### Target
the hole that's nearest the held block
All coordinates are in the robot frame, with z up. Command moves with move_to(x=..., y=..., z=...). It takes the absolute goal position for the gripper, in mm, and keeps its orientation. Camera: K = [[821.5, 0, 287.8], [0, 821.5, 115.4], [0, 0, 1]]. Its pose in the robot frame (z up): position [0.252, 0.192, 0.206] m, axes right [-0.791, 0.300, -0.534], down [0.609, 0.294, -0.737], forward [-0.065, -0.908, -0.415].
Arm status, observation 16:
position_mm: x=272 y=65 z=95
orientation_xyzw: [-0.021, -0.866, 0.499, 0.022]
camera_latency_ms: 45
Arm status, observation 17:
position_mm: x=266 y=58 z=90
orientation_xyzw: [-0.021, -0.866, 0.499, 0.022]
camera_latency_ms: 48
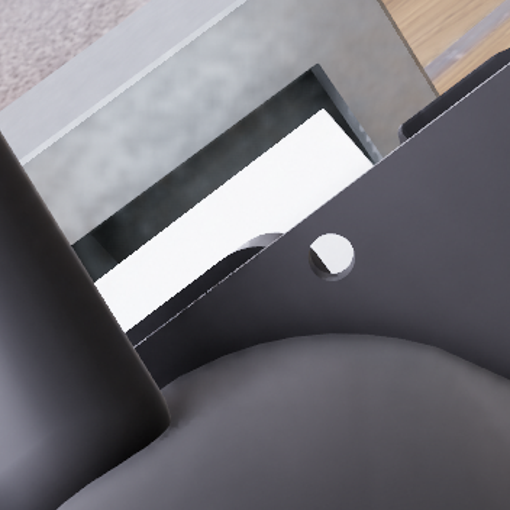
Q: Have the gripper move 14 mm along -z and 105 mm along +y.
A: move_to(x=266, y=163, z=76)
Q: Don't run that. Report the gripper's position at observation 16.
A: x=272 y=65 z=95
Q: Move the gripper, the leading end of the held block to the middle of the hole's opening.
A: move_to(x=264, y=53, z=93)
